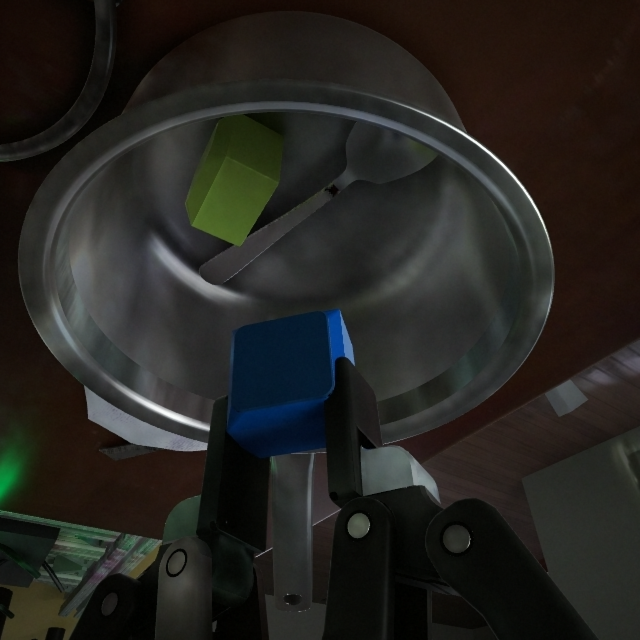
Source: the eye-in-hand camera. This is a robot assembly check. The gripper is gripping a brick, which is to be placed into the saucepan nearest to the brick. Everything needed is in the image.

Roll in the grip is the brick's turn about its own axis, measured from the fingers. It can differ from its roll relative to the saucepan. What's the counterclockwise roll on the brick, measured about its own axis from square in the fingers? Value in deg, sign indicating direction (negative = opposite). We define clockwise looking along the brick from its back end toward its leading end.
-14

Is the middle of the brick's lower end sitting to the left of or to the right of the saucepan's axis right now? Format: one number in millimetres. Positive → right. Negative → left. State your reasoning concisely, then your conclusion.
Leading end at (293, 335), saucepan at (292, 336)
Gap along the axis ≈ 4.4 mm
Pushed straight in, it lands at (293, 324)
Its miss has a component of 1.0 px right
Scale that way ≈ 3.24 px/mm
Offset = 1.0 / 3.24 = 0.3 mm
=> 0.3

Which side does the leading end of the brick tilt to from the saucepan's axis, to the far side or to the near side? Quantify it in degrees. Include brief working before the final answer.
Leading end at (293, 335)
30 mm back along its center line: (296, 428)
If it were straight, that would be at (289, 424)
The difference has a component of 4.8 px to the far side
At about 1.97 px/mm, that's 4.8 / 1.97 = 2.4 mm
Its back end leans asin(2.4 / 30) = 5° that way, so its leading end points to the near side
=> 5 deg to the near side

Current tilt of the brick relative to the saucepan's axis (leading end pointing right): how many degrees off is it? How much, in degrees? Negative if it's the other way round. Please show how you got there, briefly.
Leading end at (293, 335)
30 mm back along its center line: (296, 428)
If it were straight, that would be at (289, 424)
The difference has a component of 7.0 px right
At about 3.85 px/mm, that's 7.0 / 3.85 = 1.8 mm
Its back end leans asin(1.8 / 30) = 3° that way, so its leading end points left
=> -3

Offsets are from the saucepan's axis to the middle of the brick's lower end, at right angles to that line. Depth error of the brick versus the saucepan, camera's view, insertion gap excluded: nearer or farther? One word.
nearer

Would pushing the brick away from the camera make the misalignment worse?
No

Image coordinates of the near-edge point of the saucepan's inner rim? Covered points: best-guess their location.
(300, 111)

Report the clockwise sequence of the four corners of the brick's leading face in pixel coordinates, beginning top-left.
(229, 325), (337, 303), (352, 344), (254, 363)

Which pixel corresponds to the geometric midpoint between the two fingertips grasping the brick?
(296, 391)

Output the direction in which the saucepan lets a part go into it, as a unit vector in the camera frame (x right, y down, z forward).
[-0.01, -0.74, 0.67]

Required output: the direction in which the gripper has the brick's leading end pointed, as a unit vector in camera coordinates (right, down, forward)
[-0.06, -0.79, 0.60]

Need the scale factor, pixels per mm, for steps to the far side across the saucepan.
2.1

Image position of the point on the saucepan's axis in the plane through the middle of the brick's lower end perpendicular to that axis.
(291, 347)
